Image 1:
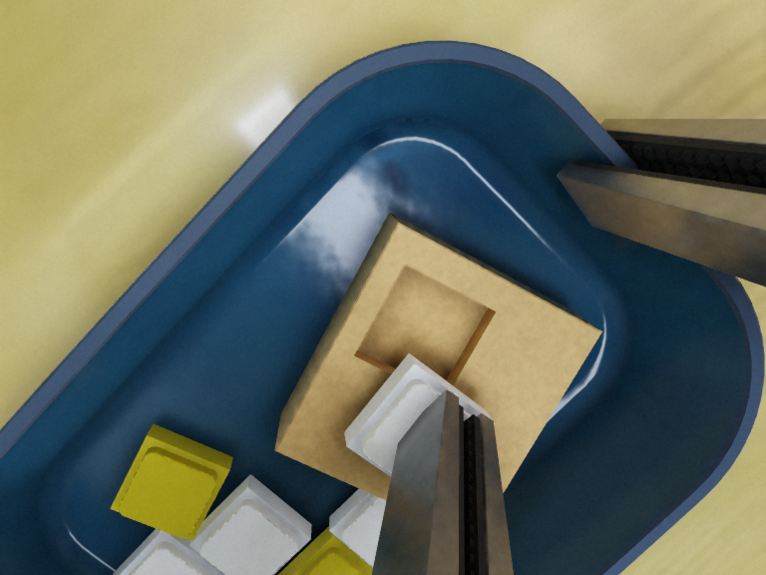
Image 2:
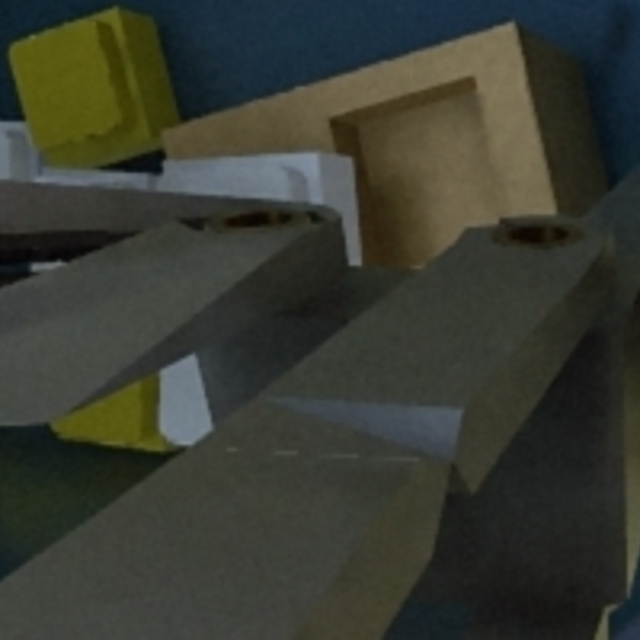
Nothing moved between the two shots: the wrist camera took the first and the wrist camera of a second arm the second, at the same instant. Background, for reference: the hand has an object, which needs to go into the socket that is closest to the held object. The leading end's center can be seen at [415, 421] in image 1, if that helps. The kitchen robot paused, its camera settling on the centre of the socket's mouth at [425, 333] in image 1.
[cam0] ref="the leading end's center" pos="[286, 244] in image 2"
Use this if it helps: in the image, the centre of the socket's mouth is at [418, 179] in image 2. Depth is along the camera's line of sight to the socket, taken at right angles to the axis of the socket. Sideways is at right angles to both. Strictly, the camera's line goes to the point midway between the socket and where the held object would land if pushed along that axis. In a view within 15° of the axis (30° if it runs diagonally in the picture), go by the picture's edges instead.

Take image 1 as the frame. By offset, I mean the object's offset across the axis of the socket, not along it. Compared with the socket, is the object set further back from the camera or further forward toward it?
Further back
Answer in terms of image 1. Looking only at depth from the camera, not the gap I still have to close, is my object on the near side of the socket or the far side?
It's on the far side.
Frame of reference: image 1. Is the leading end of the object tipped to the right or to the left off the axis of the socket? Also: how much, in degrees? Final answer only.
2° left
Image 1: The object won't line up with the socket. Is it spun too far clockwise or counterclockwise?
It's spun 10° too far clockwise.
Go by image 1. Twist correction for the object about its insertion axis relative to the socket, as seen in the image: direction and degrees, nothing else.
counterclockwise 10°
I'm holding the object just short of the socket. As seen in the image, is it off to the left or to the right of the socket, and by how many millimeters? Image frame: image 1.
To the left, 12.6 mm
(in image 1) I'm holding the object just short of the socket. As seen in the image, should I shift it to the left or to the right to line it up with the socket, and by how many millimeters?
To the right, 12.6 mm
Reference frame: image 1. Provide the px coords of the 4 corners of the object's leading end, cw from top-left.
[408, 352], [486, 410], [422, 486], [343, 432]
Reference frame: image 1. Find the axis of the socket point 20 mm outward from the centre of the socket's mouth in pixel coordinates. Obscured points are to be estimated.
[435, 354]
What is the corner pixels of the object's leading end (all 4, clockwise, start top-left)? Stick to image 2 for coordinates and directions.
[205, 166], [353, 156], [368, 324], [222, 328]
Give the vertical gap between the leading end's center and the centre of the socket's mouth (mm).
10.4
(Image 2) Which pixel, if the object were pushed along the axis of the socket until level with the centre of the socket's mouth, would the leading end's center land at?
[325, 246]
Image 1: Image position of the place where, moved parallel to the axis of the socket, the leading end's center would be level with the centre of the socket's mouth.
[411, 407]
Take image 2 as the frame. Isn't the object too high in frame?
No
